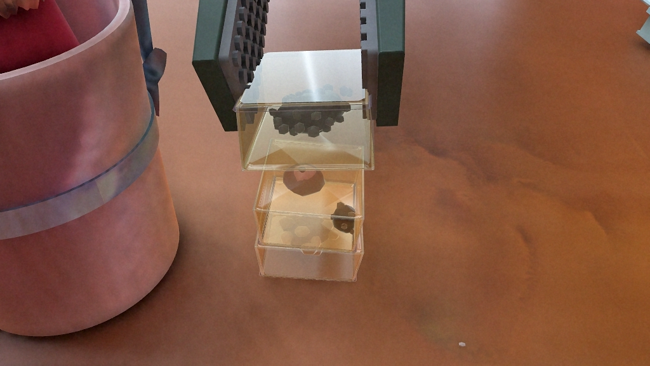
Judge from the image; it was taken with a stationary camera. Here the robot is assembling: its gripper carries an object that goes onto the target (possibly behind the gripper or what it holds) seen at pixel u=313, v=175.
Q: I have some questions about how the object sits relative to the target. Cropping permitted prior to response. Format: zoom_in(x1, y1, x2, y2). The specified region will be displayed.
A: zoom_in(90, 0, 440, 350)
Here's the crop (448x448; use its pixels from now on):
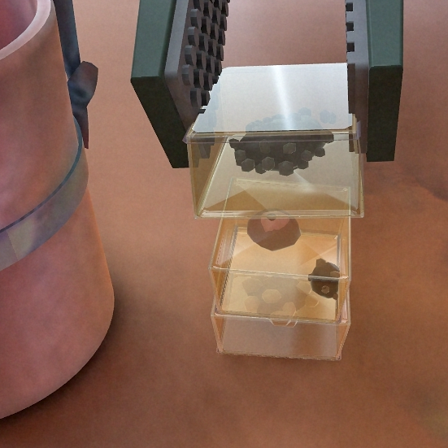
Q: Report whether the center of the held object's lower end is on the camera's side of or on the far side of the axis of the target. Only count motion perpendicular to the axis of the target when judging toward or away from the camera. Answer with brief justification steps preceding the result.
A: Leading end at [286, 172], target at [285, 224]
Gap along the axis ≈ 19.2 mm
Pushed straight on, it lands at [282, 244]
Its miss has a component of 20.9 px towards the camera
Scale that way ≈ 3.09 px/mm
Offset = 20.9 / 3.09 = 6.8 mm
Answer: Camera's side
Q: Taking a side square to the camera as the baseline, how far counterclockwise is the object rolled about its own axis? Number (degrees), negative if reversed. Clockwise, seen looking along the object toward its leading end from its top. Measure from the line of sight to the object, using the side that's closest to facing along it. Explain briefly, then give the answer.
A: Across its leading end, its midline runs from [211, 173] to [363, 170]
Square to the camera, that would run from [210, 179] to [362, 165]
So it's rolled about 8° clockwise
Answer: -8
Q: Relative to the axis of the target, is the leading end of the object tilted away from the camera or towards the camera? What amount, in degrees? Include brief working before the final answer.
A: Leading end at [286, 172]
10 mm back along its center line: [282, 124]
If it were straight, that would be at [288, 127]
The difference has a component of 2.9 px away from the camera
At about 2.97 px/mm, that's 2.9 / 2.97 = 1.0 mm
Its top leans asin(1.0 / 10) = 6° that way, so its leading end points towards the camera
Answer: 6° towards
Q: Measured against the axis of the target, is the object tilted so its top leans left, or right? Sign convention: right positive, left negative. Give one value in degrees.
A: -7
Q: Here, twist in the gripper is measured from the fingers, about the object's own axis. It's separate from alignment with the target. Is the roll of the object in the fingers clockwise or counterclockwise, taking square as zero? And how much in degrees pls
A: 1° clockwise
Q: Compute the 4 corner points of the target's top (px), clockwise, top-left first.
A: [230, 175], [351, 185], [352, 282], [206, 269]
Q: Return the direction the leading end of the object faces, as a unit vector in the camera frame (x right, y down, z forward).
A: [0.07, 0.80, 0.60]
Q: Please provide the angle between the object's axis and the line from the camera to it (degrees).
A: 59
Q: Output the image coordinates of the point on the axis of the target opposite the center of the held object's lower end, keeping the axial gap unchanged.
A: [289, 152]
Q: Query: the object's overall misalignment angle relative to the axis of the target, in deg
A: 9
